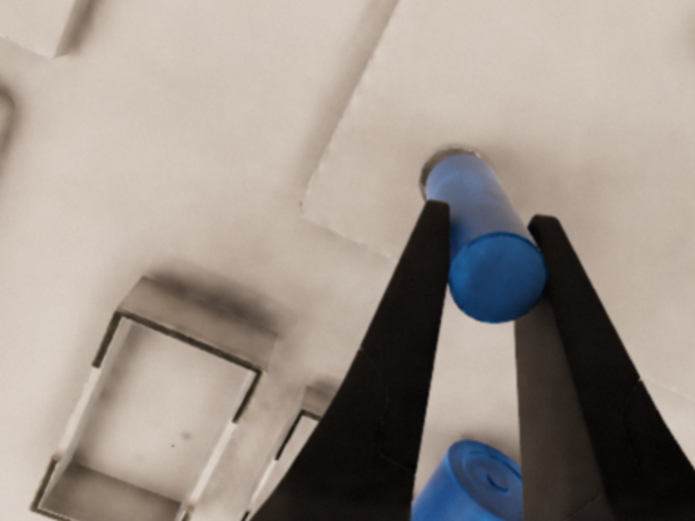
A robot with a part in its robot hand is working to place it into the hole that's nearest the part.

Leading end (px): (461,188)
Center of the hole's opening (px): (455,182)
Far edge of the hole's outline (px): (464,215)
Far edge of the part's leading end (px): (470,221)
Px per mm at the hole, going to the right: 4.1
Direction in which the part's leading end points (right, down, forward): [-0.09, -0.34, 0.94]
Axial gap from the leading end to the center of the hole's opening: 19.2 mm
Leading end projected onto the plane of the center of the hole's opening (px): (455,166)
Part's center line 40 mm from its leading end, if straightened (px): (481,254)

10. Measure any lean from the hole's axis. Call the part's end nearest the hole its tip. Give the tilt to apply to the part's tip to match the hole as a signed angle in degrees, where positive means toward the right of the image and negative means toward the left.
+2°

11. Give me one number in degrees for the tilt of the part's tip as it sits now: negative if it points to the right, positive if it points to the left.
+2°

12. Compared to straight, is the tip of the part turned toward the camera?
Yes

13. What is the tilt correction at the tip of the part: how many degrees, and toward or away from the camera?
2° away from the camera

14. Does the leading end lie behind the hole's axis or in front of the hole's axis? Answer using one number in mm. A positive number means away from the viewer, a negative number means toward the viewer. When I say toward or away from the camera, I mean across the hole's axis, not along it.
-4.0

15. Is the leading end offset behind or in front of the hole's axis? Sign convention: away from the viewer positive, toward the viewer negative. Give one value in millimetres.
-4.0
